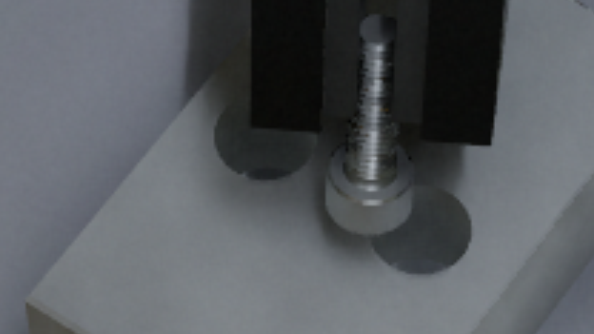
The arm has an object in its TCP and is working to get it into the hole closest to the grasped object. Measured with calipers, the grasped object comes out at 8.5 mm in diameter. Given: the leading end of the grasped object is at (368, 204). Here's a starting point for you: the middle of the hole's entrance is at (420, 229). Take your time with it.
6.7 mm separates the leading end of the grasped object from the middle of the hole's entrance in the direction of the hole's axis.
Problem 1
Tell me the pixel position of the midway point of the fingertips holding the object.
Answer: (376, 35)
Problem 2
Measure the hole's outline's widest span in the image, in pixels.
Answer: 103
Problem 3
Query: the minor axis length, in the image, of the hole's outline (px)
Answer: 89
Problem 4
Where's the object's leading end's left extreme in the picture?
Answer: (325, 202)
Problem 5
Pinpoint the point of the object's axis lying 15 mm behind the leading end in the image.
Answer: (374, 105)
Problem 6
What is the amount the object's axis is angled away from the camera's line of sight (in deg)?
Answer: 38
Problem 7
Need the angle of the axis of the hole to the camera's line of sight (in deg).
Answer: 29
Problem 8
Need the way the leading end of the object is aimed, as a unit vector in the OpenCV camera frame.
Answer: [-0.09, 0.58, 0.81]
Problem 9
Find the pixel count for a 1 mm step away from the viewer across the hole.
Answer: 8.8
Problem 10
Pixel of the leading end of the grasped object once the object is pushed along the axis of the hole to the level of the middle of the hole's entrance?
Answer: (368, 237)
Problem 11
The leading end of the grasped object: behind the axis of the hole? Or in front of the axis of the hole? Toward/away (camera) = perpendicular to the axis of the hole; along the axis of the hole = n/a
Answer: In front
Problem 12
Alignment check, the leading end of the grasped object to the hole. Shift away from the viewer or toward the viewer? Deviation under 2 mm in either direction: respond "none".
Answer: none
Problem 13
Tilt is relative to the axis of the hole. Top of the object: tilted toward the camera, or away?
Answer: Away
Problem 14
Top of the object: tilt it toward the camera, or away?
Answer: Toward
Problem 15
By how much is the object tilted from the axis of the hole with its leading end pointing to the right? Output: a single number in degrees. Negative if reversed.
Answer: -1
